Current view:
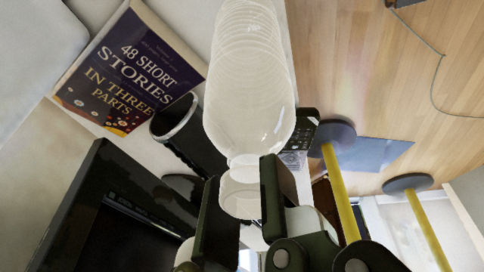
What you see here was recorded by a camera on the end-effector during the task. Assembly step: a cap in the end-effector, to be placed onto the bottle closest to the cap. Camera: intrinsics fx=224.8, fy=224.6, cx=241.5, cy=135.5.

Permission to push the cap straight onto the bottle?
No. Tilt the cap's rear end 9° away from the viewer, pivoting on its leading end. Shift the cap 14 mm away from the viewer. Then guide it straight on.
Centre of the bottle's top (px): (249, 174)
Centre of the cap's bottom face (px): (249, 184)
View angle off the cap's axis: 53°
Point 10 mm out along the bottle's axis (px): (249, 191)
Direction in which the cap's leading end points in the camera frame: [0.04, -0.66, 0.75]
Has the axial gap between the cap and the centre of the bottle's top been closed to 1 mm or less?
No
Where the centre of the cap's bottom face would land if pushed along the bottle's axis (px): (249, 160)
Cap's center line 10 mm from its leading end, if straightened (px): (249, 204)
